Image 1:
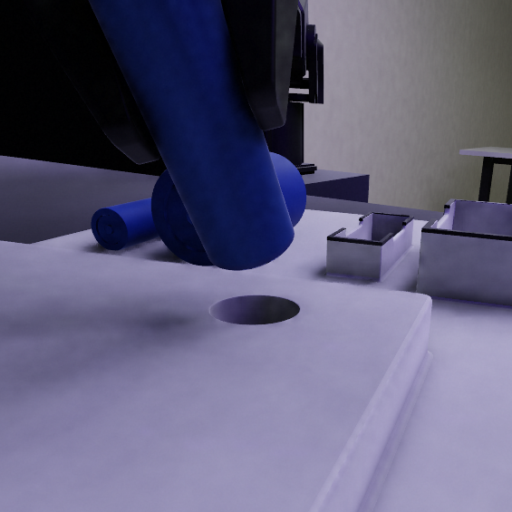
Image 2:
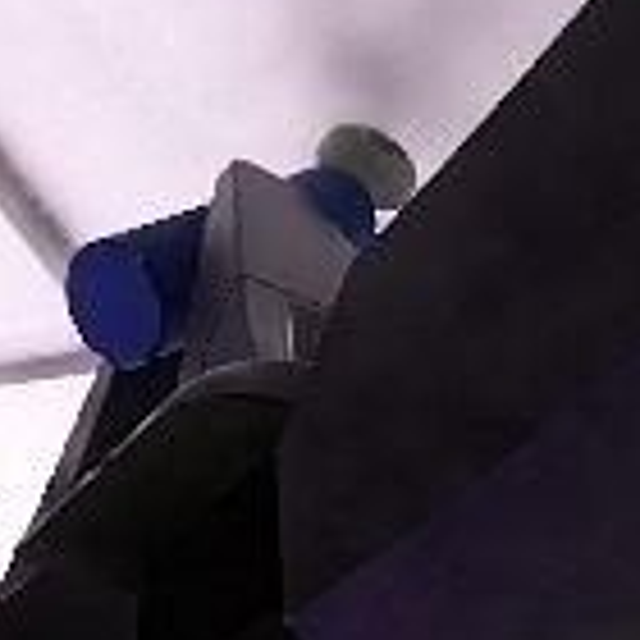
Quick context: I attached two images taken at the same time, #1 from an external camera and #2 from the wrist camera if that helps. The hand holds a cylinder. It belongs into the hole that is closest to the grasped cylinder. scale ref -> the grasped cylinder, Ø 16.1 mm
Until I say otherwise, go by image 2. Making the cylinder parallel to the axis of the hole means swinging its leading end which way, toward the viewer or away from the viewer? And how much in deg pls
18° toward

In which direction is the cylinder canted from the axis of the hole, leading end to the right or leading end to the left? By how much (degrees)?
18° right
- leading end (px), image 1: (252, 244)
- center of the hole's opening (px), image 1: (255, 308)
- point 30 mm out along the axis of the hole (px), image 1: (249, 141)
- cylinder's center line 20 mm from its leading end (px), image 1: (211, 139)
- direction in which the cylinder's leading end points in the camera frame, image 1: [0.17, 0.69, 0.71]
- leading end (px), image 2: (331, 216)
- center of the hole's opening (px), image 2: (365, 168)
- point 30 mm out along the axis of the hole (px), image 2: (280, 295)
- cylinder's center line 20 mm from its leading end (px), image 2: (254, 248)
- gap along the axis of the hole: 12.4 mm
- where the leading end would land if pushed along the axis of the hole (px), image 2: (364, 167)
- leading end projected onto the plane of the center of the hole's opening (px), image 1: (254, 308)

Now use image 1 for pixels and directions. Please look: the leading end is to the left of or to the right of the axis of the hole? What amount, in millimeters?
0.1 mm left
